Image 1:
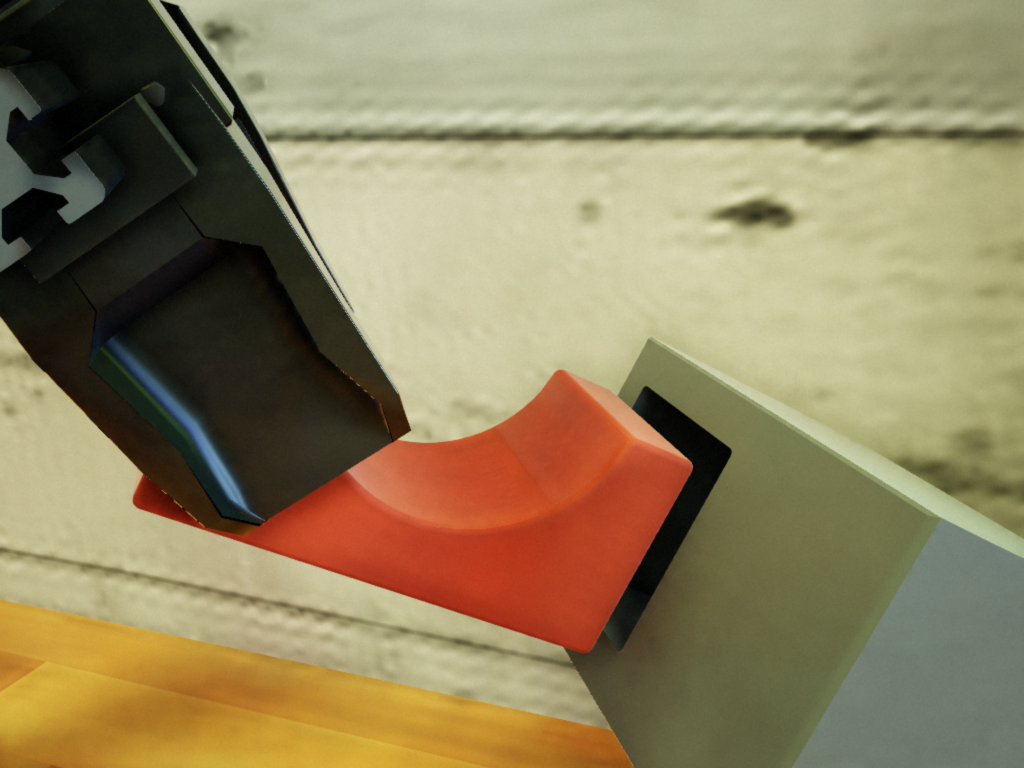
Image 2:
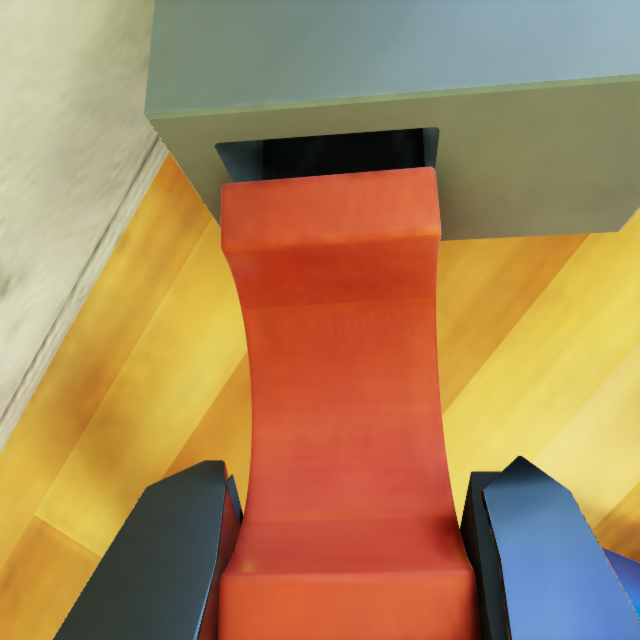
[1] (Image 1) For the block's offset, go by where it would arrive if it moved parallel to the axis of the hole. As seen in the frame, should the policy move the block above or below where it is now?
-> Above
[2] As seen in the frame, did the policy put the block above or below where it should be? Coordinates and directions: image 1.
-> Below
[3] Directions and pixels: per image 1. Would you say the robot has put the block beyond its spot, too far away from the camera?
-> Yes
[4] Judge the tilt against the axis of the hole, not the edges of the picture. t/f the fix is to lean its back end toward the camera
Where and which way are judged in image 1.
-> false
